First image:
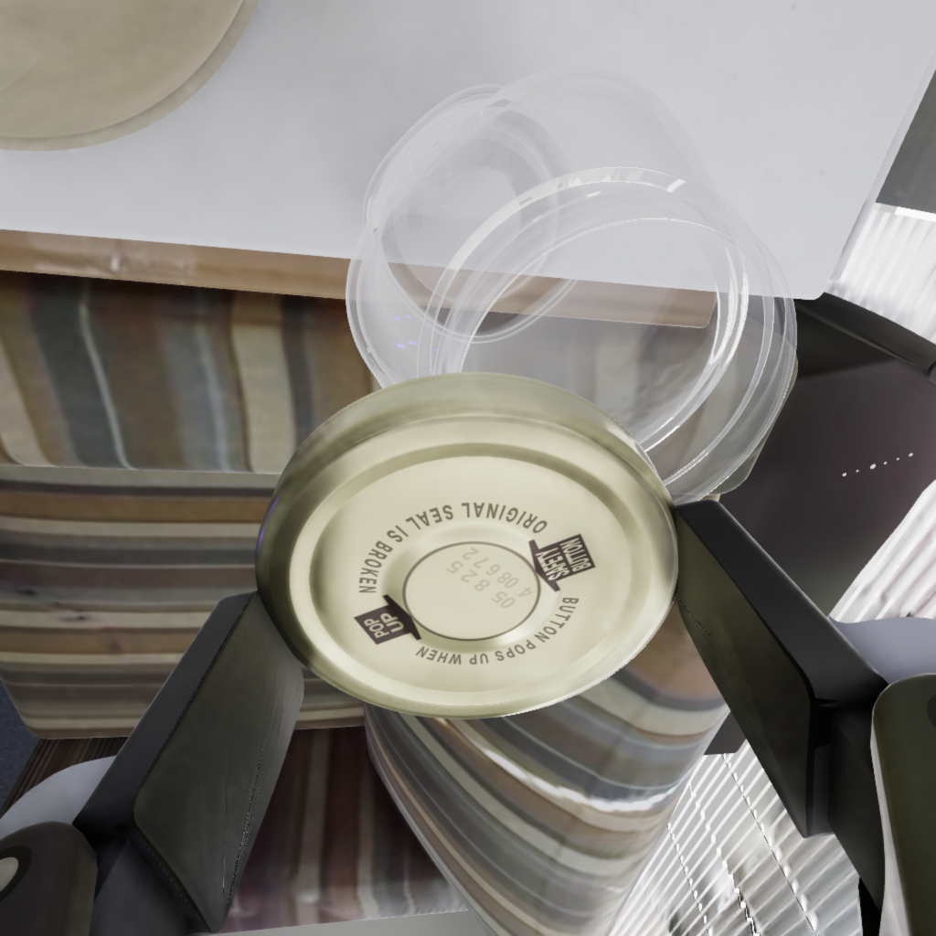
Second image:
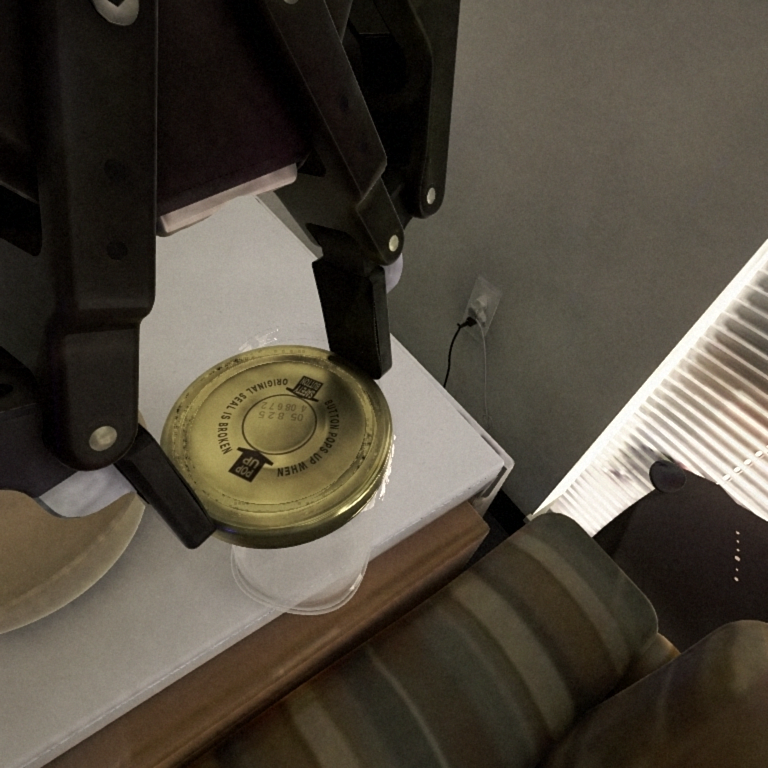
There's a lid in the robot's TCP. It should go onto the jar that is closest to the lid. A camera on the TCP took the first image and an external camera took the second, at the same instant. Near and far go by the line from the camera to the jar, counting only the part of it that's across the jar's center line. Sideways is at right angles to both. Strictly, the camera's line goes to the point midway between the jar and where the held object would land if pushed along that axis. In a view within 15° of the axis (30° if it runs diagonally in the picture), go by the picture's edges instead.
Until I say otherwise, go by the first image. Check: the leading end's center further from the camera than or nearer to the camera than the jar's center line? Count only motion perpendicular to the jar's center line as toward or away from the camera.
Further
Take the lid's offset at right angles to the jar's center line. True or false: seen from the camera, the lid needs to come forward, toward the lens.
True
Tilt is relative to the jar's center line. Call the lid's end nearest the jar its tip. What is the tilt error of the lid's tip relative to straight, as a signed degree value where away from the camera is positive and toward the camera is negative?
+2°
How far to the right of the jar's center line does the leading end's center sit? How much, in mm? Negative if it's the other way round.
-33
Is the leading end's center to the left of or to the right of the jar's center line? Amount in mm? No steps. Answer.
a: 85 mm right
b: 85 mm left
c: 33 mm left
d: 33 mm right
c
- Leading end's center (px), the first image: [469, 553]
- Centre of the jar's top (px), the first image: [621, 400]
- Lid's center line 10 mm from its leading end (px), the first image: [471, 596]
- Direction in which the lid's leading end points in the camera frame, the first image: [-0.03, -0.54, 0.84]
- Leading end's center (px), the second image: [283, 440]
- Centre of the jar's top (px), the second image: [305, 370]
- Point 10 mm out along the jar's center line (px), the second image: [304, 351]
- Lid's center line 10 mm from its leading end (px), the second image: [279, 422]
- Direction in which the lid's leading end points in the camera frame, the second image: [-0.06, 0.65, 0.76]
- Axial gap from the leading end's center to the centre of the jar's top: 4 mm
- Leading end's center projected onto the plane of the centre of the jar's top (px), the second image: [284, 448]
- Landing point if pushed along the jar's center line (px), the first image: [466, 536]
